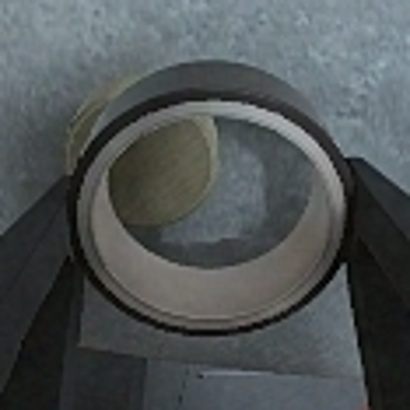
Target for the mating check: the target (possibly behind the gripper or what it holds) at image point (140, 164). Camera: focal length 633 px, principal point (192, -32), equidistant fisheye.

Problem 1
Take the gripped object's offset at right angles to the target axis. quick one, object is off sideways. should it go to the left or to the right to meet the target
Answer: to the left

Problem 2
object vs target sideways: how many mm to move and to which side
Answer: 14.0 mm, left

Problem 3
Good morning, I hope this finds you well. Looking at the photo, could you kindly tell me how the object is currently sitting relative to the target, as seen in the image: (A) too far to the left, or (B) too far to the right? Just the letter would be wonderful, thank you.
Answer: B

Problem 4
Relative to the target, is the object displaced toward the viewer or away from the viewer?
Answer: Toward the viewer
